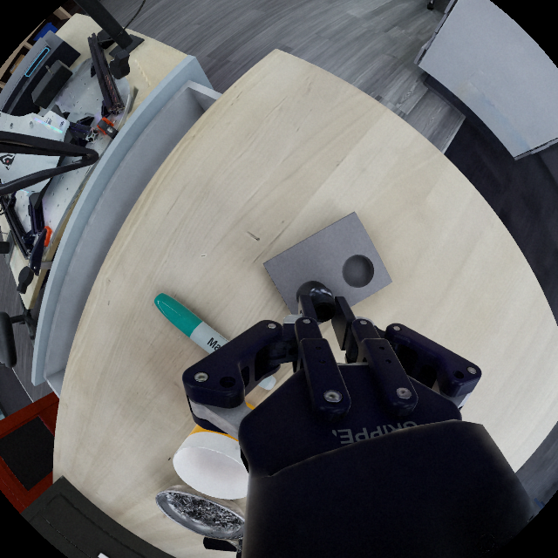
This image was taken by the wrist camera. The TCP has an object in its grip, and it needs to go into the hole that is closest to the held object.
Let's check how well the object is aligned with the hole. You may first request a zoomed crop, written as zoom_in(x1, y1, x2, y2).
zoom_in(260, 240, 360, 340)
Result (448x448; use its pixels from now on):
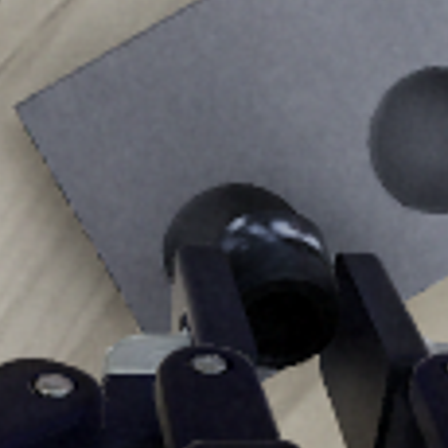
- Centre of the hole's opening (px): (235, 257)
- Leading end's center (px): (268, 260)
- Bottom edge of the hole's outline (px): (234, 331)
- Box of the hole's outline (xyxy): [161, 183, 309, 330]
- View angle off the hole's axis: 9 deg
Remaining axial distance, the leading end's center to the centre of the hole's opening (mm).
Unclear from nearly end-on: roughly 0 to 11 mm. A side view would settle it.
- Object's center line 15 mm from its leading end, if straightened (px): (276, 275)
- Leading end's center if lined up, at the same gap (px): (238, 265)
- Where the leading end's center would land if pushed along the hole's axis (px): (265, 252)
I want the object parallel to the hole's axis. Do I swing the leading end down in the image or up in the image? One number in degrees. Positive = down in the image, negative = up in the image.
+27
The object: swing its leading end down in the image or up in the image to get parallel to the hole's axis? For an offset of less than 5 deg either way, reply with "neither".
Down
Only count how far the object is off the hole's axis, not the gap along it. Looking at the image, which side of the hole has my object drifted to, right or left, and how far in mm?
Right, 5 mm
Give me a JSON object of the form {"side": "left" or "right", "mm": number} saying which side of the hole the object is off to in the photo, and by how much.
{"side": "right", "mm": 5}
